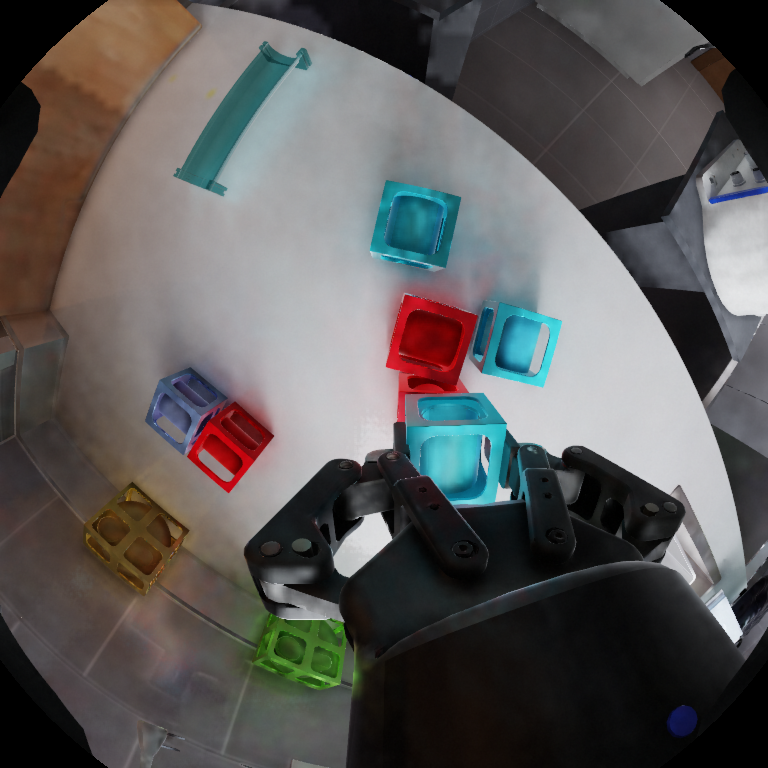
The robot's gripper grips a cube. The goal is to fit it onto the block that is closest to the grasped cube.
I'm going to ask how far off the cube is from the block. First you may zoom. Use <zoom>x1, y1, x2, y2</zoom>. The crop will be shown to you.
<zoom>360, 350, 540, 530</zoom>
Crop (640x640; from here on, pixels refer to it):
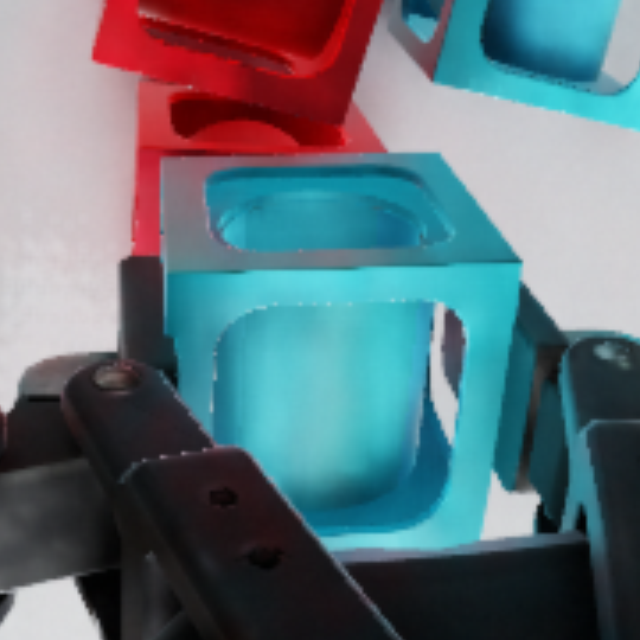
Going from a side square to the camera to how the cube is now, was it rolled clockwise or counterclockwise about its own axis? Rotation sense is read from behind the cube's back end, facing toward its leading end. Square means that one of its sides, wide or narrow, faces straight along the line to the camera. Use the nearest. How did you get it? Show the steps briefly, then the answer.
Across its leading end, its midline runs from (159, 287) to (429, 279)
Square to the camera, that would run from (168, 332) to (424, 233)
So it's rolled about 21° clockwise
=> clockwise
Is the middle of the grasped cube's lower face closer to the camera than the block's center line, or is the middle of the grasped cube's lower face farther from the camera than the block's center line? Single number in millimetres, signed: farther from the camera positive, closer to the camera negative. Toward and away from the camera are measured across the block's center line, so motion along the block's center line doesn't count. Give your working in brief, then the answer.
Leading end at (296, 284), block at (259, 272)
Gap along the axis ≈ 16.9 mm
Pushed straight on, it lands at (284, 244)
Its miss has a component of 20.3 px closer to the camera
Scale that way ≈ 5.15 px/mm
Offset = 20.3 / 5.15 = 3.9 mm
=> -3.9
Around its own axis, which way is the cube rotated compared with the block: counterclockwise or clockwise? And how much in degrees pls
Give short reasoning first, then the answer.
Across its leading end, its midline runs from (159, 287) to (429, 279)
Matched to the block, that would run from (159, 282) to (428, 284)
So it's rolled about 2° counterclockwise
=> 2° counterclockwise
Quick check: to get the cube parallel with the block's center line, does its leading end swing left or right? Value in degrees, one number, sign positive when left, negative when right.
-1
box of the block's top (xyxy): [128, 147, 396, 384]
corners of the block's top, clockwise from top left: (137, 147), (396, 154), (368, 384), (128, 381)
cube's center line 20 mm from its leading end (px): (317, 339)
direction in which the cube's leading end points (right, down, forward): [0.01, -0.28, 0.96]
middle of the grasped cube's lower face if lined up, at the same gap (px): (269, 314)
